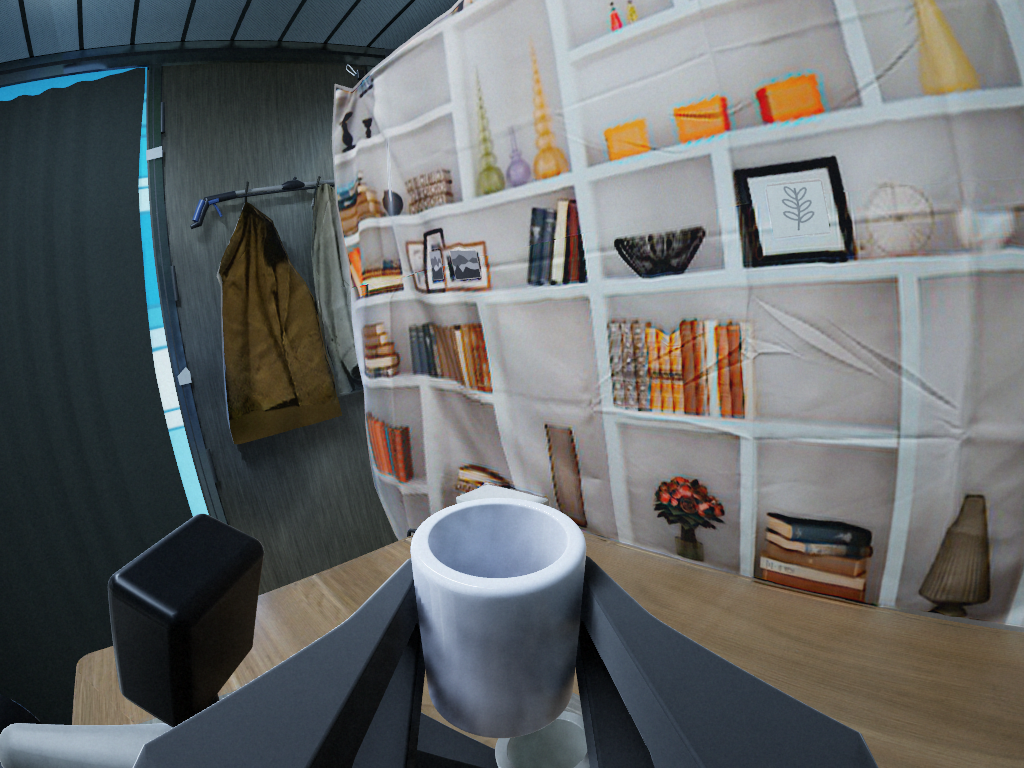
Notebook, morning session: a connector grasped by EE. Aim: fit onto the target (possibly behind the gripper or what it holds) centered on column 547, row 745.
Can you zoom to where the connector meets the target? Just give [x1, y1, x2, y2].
[410, 388, 790, 768]
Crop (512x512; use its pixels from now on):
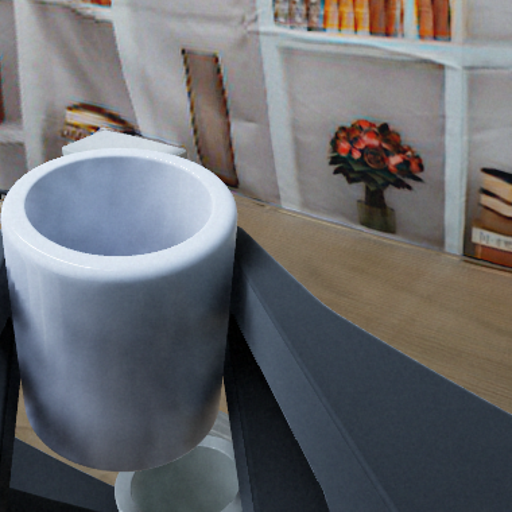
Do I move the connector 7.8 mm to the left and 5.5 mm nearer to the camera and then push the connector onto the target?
Not yet. That move goes the wrong way. Tilt the connector's tail end 8° to the left and 7° further from the camera, pivoting on its bottom. Move the connector 7.8 mm to the right and 5.5 mm nearer to the camera. Then slide it straight on.
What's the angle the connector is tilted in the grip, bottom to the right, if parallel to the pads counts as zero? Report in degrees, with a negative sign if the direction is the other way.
0
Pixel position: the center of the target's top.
(185, 481)
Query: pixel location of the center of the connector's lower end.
(122, 399)
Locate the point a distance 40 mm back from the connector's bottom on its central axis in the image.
(119, 212)
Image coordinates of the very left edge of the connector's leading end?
(25, 406)
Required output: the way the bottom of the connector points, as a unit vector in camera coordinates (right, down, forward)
[0.00, 0.96, 0.27]
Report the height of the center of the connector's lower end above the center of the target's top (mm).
19.0 mm
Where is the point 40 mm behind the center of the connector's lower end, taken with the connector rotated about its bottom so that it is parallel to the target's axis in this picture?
(78, 200)
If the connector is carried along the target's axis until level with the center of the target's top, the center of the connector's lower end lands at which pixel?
(138, 469)
